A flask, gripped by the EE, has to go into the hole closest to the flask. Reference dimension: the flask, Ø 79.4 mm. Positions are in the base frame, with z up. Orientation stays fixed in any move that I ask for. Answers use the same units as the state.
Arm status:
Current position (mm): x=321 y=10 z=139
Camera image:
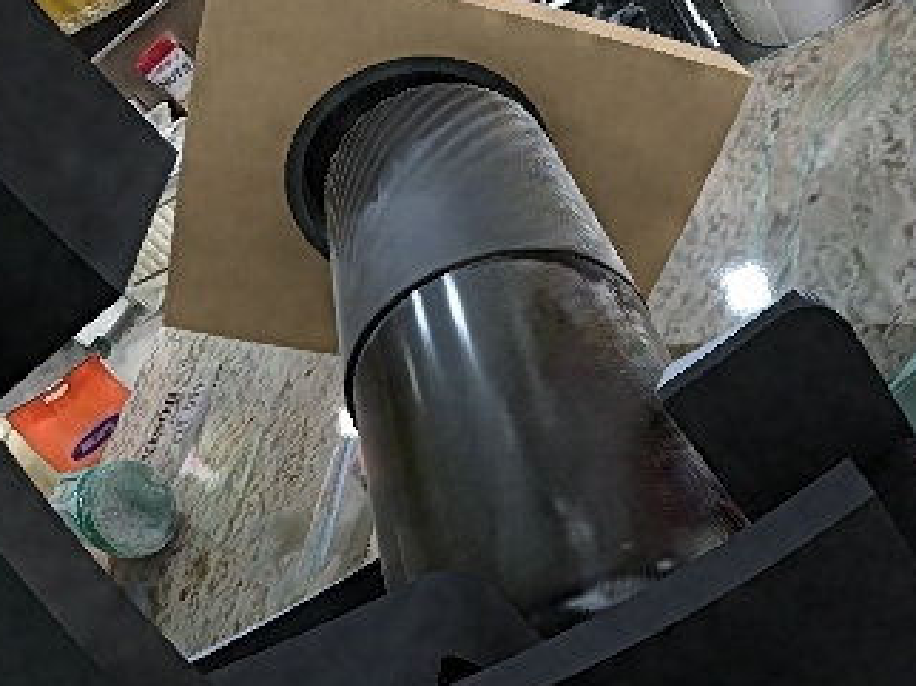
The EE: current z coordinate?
139
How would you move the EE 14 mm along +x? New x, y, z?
x=335 y=10 z=139
